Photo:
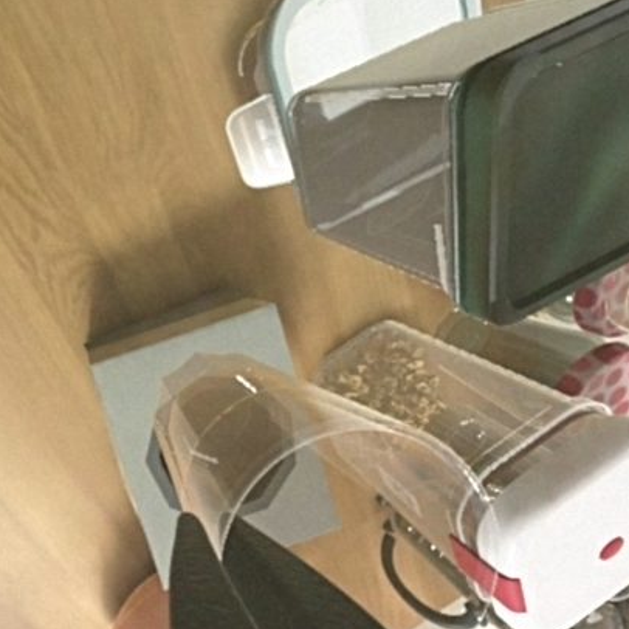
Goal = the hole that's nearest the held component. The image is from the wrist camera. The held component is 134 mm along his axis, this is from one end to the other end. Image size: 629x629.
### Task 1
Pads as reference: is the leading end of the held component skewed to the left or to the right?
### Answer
left
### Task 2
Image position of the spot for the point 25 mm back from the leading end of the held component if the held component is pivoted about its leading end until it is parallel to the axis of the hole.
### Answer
(226, 424)
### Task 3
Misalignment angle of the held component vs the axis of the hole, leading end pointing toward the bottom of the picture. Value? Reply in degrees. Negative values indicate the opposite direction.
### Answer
-1
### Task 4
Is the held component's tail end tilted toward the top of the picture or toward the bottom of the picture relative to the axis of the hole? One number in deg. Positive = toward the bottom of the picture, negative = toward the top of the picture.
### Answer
+1
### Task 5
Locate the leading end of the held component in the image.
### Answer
(211, 408)
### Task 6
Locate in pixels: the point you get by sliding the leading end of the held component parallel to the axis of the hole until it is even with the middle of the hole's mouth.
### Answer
(207, 404)
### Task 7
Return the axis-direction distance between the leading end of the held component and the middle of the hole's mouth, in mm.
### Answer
8
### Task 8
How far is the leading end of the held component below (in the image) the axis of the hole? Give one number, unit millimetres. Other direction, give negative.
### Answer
-27
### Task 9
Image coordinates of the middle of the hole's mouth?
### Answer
(222, 449)
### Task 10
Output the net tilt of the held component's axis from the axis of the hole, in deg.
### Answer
1
